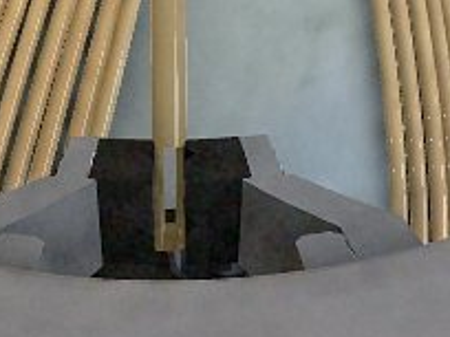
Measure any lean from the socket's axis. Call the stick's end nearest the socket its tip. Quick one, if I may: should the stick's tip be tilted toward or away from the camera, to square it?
Away
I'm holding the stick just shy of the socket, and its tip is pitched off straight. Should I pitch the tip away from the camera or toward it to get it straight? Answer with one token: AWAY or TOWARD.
AWAY
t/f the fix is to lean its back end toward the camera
true
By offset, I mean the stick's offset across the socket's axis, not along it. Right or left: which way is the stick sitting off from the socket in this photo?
left
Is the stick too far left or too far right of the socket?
left
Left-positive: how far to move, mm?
-6.6 mm
